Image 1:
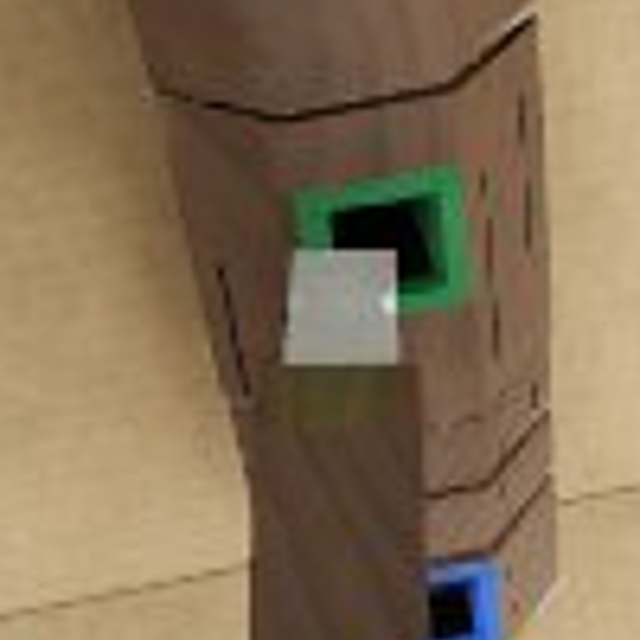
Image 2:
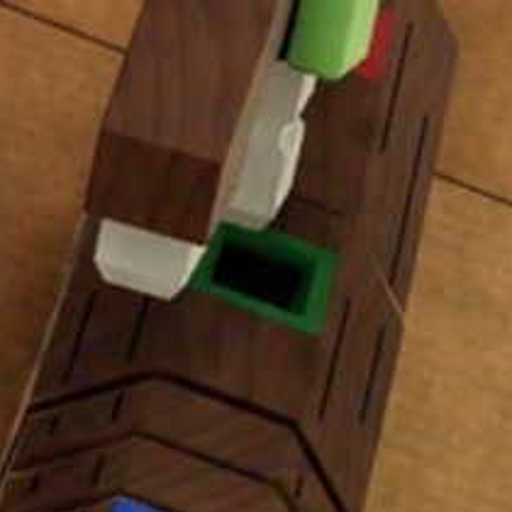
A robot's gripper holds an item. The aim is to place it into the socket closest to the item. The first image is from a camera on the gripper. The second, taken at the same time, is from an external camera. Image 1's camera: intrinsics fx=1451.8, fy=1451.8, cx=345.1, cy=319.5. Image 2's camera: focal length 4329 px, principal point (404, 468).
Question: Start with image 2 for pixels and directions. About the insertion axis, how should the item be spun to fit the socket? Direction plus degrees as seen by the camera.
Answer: CCW 6.4°
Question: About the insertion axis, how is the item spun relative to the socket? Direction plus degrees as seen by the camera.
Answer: CW 6.4°
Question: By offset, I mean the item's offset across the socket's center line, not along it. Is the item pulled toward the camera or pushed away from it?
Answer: pushed
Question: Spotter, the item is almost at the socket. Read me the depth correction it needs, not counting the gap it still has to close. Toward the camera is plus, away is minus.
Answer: +1.0 mm
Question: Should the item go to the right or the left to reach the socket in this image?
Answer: The right
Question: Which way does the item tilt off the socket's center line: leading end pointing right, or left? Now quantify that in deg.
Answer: Right, 9.5°
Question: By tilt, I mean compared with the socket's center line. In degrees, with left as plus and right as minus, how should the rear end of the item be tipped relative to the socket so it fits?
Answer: -9.5°
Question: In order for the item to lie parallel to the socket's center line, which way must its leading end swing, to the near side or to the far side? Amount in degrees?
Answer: Far side, 6.6°
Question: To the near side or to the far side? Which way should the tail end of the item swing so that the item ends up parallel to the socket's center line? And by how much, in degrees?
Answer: Near side, 6.6°
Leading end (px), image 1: (344, 281)
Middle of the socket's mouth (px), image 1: (385, 251)
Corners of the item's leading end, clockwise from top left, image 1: (301, 245), (384, 244), (385, 316), (304, 317)
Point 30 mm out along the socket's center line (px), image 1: (436, 396)
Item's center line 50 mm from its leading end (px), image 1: (339, 535)
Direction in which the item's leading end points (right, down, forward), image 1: [0.01, -0.49, 0.87]
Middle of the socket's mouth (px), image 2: (261, 269)
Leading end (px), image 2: (237, 211)
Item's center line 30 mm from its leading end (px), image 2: (279, 25)
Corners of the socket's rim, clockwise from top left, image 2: (223, 225), (313, 260), (299, 314), (207, 278)
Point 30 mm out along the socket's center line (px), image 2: (332, 108)
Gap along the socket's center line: 6.9 mm
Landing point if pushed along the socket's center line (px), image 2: (221, 248)
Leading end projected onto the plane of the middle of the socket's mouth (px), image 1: (335, 251)
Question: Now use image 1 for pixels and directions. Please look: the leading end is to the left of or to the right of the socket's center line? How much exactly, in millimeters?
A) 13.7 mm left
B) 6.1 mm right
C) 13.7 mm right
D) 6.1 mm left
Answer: D
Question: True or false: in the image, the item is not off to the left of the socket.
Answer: False
